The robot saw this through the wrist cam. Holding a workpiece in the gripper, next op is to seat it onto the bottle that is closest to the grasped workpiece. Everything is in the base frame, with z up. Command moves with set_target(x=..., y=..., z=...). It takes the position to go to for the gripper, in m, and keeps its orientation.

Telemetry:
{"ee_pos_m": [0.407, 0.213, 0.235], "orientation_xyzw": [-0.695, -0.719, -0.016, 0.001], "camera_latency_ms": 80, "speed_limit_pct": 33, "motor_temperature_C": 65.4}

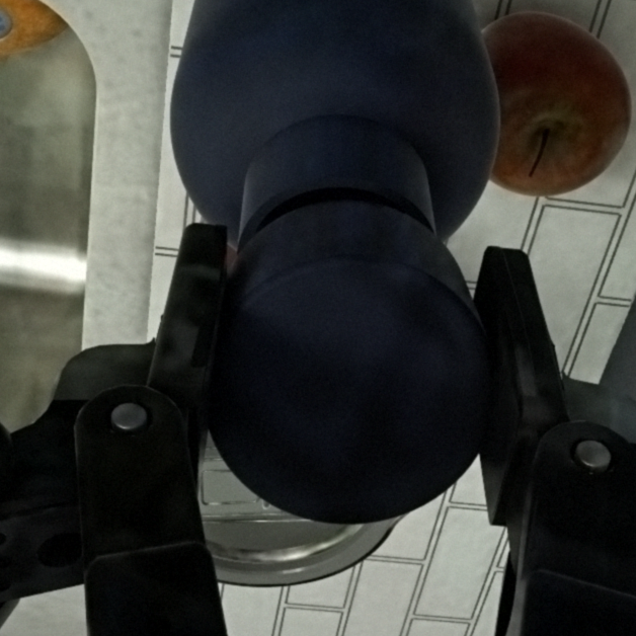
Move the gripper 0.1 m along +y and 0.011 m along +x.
set_target(x=0.418, y=0.313, z=0.235)
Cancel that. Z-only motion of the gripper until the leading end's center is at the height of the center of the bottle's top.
set_target(x=0.407, y=0.213, z=0.220)
